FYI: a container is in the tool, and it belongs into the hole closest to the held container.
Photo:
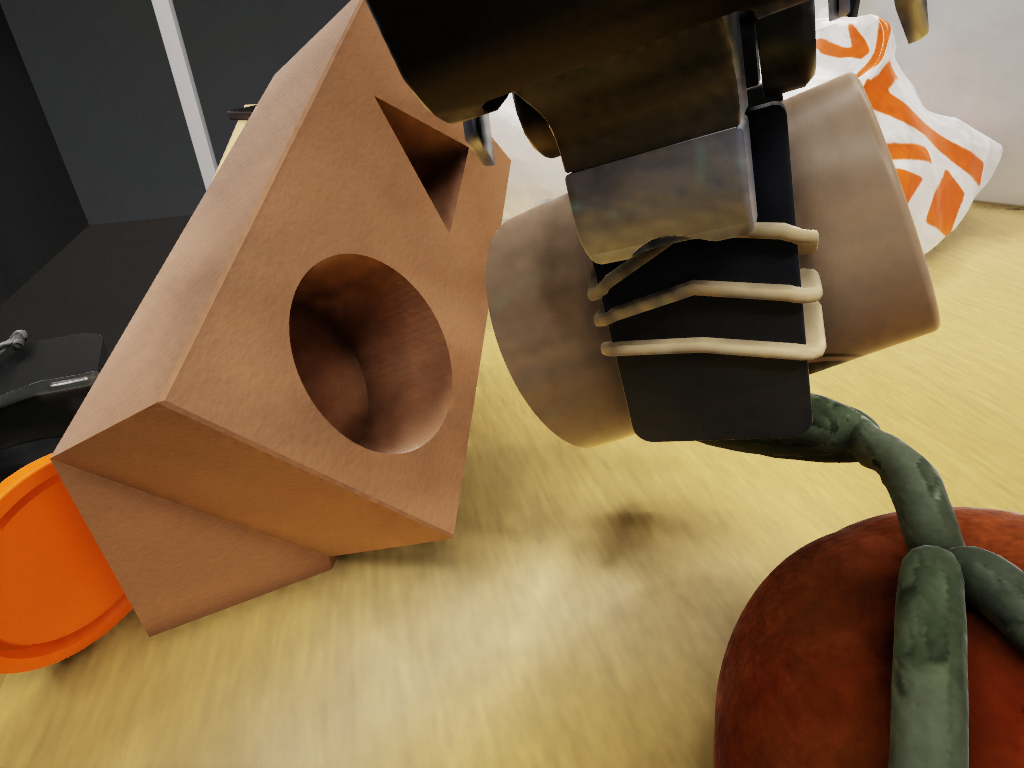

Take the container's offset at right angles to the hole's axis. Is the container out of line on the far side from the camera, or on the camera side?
On the far side from the camera, 3 mm.
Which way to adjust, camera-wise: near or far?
Near.
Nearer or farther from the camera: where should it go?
nearer
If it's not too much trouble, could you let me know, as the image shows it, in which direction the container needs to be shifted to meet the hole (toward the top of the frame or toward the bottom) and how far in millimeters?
Toward the top of the frame, 9 mm
